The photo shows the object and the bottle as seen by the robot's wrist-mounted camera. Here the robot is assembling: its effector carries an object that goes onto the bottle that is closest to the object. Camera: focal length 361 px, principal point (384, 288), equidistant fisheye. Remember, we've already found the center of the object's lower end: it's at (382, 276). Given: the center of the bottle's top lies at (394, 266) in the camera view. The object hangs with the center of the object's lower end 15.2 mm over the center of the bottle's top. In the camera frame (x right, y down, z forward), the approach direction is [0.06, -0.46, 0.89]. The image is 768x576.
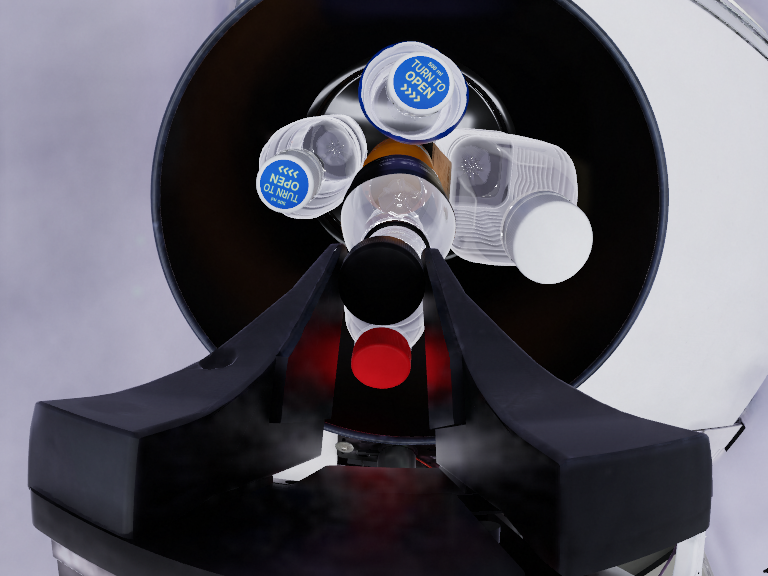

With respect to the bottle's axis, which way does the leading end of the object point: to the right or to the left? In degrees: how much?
Left, 1°
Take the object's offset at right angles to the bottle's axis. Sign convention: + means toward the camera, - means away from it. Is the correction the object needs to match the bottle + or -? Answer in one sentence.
The correction is -.
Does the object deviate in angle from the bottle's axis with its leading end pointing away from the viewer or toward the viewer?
Away
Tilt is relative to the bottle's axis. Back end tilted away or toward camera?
toward
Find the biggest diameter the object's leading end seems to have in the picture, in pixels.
83 px
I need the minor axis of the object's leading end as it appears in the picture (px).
79 px
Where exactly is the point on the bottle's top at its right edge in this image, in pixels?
(424, 270)
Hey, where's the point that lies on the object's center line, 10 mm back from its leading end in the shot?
(381, 285)
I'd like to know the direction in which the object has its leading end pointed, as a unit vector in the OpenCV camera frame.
[0.04, -0.33, 0.94]
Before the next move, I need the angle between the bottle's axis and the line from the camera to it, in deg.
24°
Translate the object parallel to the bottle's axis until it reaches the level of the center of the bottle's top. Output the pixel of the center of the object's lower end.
(385, 259)
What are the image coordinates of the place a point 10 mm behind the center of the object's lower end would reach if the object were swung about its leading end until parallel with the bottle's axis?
(380, 288)
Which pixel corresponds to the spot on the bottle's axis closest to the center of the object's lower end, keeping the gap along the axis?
(392, 283)
